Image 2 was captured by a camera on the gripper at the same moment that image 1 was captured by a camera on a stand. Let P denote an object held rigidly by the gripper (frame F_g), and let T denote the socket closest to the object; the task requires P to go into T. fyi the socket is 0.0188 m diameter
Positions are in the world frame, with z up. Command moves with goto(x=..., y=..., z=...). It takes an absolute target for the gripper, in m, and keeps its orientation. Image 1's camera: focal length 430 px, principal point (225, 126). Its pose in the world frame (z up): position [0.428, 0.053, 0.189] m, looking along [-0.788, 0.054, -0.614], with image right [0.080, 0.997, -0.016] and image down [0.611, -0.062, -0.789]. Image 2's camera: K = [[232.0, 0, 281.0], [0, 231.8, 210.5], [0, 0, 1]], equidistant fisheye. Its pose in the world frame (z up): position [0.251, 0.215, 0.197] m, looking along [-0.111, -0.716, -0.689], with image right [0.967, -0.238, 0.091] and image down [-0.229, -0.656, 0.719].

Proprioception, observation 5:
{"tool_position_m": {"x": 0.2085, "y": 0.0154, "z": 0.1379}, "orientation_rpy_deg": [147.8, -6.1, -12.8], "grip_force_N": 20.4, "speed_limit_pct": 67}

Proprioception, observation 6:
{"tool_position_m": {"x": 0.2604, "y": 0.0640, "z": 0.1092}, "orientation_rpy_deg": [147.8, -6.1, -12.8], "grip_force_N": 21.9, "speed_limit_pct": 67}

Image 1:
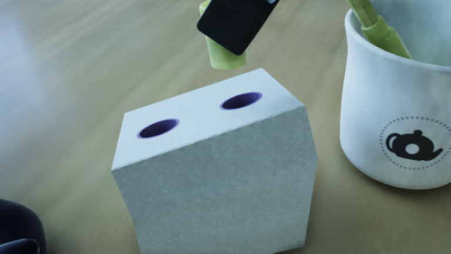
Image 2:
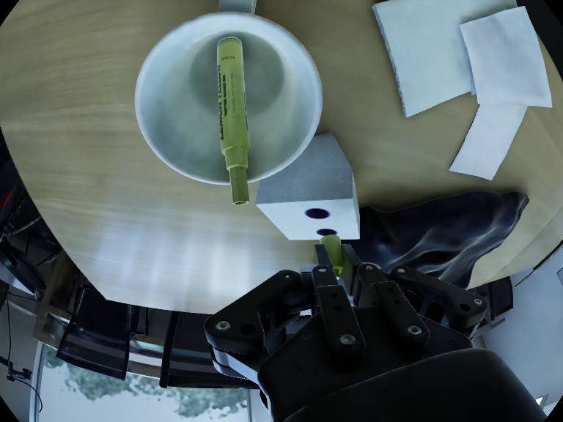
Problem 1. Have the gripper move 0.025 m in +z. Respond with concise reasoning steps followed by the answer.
Now at {"x": 0.2604, "y": 0.0640, "z": 0.1092}
Move by {"x": 0.0000, "y": 0.0000, "z": 0.0250}
x: 0.2604 + 0.0000 = 0.2604
y: 0.0640 + 0.0000 = 0.0640
z: 0.1092 + 0.0250 = 0.1342
So: goto(x=0.2604, y=0.0640, z=0.1342)
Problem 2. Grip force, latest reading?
21.9 N
